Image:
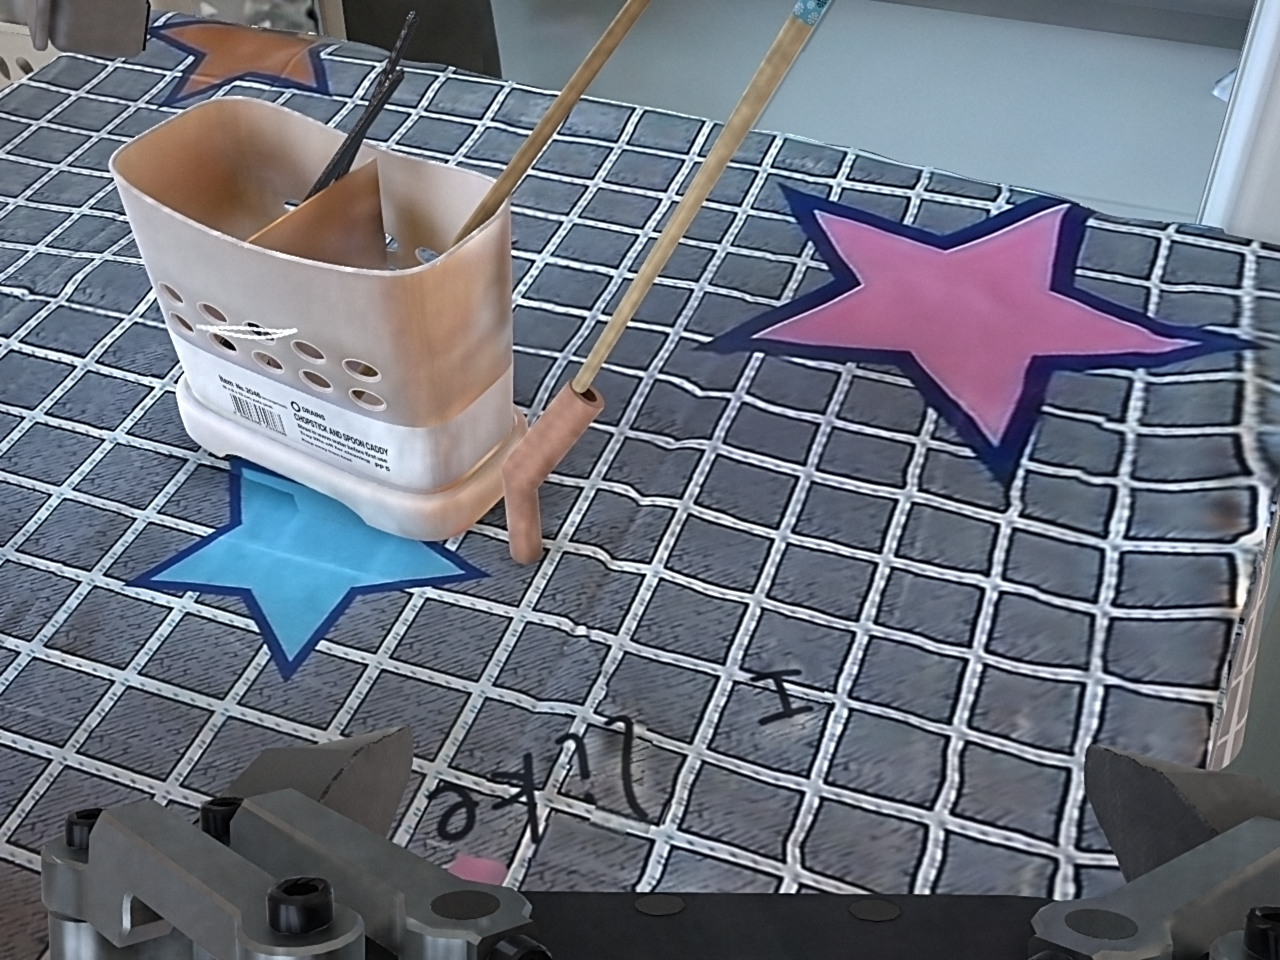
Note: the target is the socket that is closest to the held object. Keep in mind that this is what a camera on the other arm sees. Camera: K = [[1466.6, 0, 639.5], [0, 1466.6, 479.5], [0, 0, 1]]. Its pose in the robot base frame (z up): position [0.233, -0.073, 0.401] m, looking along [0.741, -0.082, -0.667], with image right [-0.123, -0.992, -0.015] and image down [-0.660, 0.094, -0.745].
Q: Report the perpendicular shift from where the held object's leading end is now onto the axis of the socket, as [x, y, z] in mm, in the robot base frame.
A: [5.5, -5.4, -4.5]
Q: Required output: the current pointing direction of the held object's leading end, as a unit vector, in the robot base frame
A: [-0.08, 0.52, -0.85]
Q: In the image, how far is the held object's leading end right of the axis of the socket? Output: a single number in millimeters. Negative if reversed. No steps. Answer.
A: -3.7
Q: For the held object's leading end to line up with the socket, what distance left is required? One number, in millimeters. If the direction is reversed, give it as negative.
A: -3.7
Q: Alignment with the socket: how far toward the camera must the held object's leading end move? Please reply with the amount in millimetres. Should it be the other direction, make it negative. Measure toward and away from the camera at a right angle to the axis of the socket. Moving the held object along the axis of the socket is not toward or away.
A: -8.0
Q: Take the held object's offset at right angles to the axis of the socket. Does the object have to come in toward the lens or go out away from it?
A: out
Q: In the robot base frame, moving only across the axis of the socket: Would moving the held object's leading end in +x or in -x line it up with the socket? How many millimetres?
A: 5.5 mm +x
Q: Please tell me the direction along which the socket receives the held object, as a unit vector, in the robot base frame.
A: [-0.05, 0.61, -0.79]
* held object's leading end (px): (577, 388)
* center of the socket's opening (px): (586, 393)
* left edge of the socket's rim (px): (576, 385)
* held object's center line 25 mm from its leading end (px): (609, 337)
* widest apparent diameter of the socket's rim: 25 px
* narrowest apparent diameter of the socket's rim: 10 px
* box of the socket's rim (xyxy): [576, 384, 596, 402]
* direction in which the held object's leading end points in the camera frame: [-0.49, 0.74, 0.46]
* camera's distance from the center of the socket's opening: 56.5 cm
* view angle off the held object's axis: 64°
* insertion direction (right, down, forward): [-0.58, 0.68, 0.44]
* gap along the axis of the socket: 2.8 mm
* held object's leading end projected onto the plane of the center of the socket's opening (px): (573, 394)
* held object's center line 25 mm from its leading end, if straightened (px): (615, 341)
